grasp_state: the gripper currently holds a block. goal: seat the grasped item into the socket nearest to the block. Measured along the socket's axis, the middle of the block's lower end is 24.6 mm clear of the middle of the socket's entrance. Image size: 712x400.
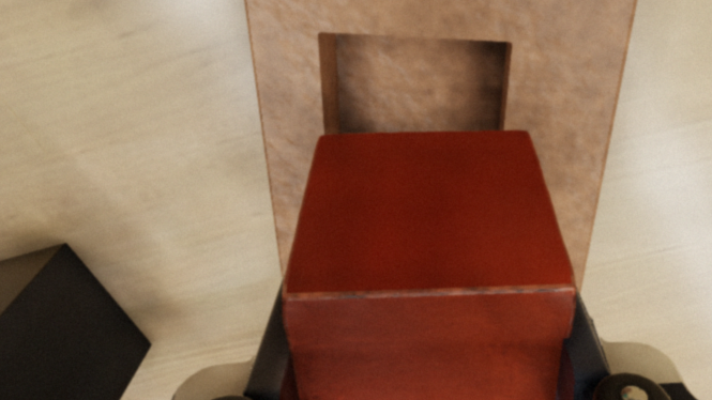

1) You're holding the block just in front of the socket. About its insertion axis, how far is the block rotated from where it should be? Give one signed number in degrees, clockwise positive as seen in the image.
-1.6°
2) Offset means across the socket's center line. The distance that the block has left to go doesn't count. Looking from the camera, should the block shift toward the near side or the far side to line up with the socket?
Near side
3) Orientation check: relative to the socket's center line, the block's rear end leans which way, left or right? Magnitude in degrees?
right, 5.5 degrees
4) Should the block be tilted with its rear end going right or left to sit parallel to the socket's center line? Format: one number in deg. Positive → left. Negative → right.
+5.5
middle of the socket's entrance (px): (413, 120)
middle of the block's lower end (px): (425, 211)
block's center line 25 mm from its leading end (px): (426, 284)
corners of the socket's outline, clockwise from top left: (316, 31), (512, 42), (497, 197), (328, 187)
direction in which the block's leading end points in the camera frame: [-0.06, -0.50, 0.87]
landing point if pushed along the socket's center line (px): (432, 158)
